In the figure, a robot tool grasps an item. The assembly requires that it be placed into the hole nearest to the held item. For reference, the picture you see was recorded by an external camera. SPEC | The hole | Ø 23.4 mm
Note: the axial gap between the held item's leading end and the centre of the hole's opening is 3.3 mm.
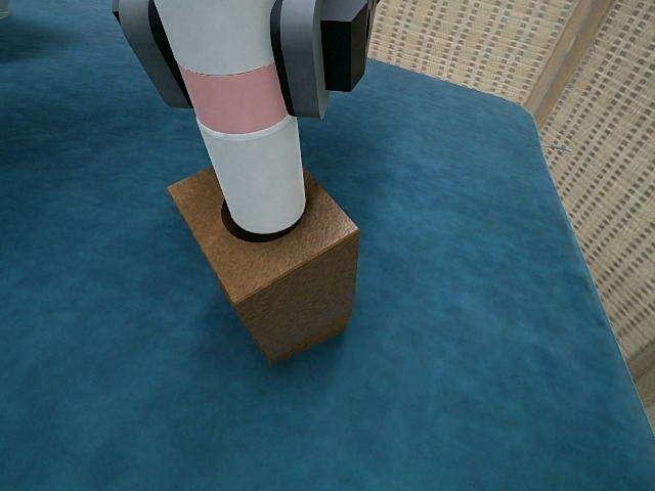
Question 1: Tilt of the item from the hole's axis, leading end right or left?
Left
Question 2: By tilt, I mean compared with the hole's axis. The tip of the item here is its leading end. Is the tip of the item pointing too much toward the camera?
Yes
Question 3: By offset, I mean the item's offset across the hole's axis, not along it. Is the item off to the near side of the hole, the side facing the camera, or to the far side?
near
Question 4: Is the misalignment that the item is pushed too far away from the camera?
No
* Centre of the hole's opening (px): x=263, y=207
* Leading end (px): x=268, y=206
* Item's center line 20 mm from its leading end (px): x=254, y=145
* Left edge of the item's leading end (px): x=231, y=215
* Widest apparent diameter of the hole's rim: 85 px
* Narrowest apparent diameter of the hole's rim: 66 px
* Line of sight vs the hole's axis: 39.5 degrees
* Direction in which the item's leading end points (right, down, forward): [0.02, 0.59, 0.81]
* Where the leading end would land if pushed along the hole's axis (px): x=270, y=213
